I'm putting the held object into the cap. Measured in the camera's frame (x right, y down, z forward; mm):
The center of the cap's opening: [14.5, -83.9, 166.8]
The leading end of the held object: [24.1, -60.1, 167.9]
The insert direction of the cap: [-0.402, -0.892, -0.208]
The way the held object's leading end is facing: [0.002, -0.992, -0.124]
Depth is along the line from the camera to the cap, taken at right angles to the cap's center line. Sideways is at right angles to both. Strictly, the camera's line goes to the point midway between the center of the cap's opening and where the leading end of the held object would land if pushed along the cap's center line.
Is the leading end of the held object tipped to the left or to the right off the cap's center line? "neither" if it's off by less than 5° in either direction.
right

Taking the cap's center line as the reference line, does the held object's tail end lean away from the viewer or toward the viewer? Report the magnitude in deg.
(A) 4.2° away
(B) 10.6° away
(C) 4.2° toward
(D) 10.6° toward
D

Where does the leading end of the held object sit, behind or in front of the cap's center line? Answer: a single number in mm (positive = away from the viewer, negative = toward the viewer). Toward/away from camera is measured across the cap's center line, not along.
-4.4
